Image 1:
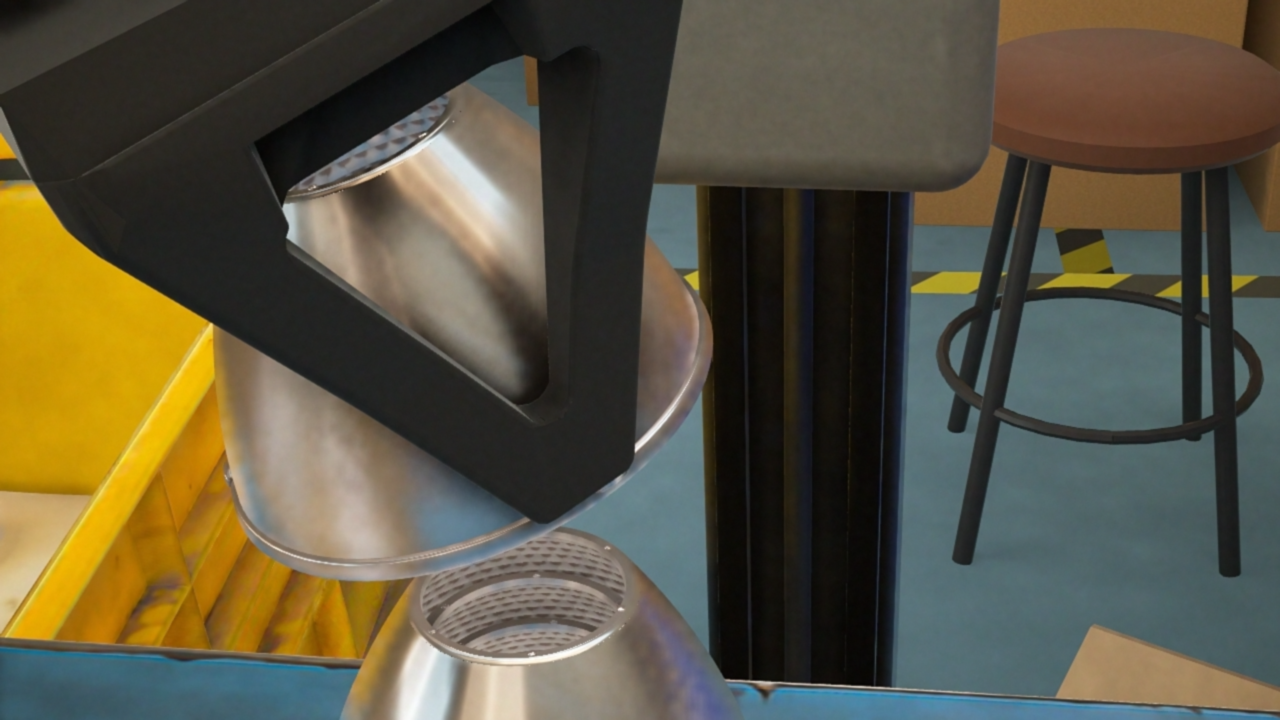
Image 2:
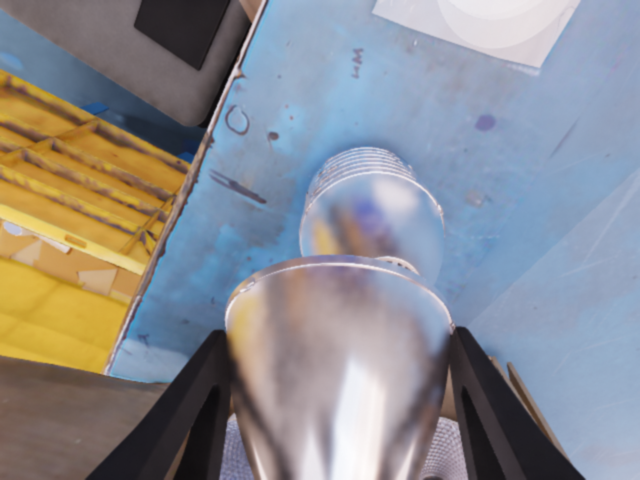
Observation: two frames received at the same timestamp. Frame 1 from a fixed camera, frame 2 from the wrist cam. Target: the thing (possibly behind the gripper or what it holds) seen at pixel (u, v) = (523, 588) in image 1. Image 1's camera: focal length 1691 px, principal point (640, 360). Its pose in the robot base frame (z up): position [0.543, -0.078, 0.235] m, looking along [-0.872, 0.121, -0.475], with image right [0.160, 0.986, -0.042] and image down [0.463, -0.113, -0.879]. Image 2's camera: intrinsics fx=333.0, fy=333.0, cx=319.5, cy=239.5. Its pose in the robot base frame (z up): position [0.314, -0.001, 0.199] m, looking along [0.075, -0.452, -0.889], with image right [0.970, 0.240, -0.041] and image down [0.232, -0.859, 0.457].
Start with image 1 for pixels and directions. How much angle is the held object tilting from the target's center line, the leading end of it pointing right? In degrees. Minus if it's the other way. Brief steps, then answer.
Leading end at (471, 403)
30 mm back along its center line: (389, 227)
If it were straight, that would be at (451, 207)
The difference has a component of 63.0 px left
At about 7.62 px/mm, that's 63.0 / 7.62 = 8.3 mm
Its back end leans asin(8.3 / 30) = 16° that way, so its leading end points right
=> 16
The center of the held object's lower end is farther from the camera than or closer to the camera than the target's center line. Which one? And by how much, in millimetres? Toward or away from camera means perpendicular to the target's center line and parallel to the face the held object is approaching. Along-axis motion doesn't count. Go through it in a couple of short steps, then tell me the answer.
Image 1: leading end at (471, 403), target at (523, 588)
Image 2: leading end at (336, 330), target at (381, 293)
Let g be the gap along the axis, d the offset away from image 1's camera, and s the offset to the right in image 1
s ≈ -4.6 mm
In image 1 it looks 26.5 mm out along the axis: 0.81 g + 0.58 d + 0.01 s = 26.5
In image 2 it looks -16.6 mm across the axis (right is positive): -0.86 d + 0.5 s = -16.6
Solving: g = 20.9 mm, d = 16.6 mm
=> 16.6 mm farther
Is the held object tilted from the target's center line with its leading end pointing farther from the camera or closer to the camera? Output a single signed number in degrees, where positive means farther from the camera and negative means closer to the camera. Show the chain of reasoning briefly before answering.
If it were straight, the held object would be seen about 61° from end-on
It's seen about 58° from end-on
Its back end leans 61 - 58 = 3° closer to the camera, so its leading end points farther from the camera
=> 3
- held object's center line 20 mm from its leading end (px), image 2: (335, 393)
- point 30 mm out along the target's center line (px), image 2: (394, 354)
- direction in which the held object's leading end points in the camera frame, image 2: [0.05, -0.69, 0.72]
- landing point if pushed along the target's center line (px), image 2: (336, 292)
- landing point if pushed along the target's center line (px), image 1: (484, 526)
